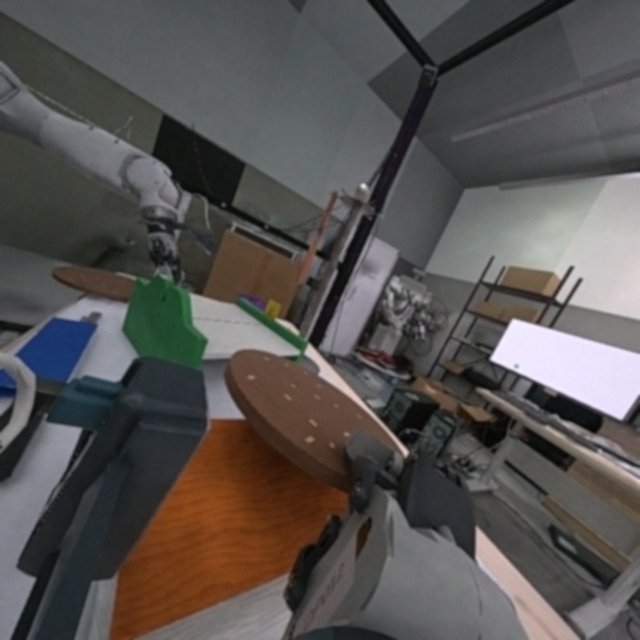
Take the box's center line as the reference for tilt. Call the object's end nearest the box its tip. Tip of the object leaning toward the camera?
Yes
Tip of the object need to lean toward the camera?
No
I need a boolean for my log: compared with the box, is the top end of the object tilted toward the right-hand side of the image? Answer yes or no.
yes
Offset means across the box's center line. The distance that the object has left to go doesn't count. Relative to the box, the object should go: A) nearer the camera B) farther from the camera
A
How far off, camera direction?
25.9 mm too far from the camera.
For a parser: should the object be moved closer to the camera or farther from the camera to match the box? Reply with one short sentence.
It should be moved closer to the camera.
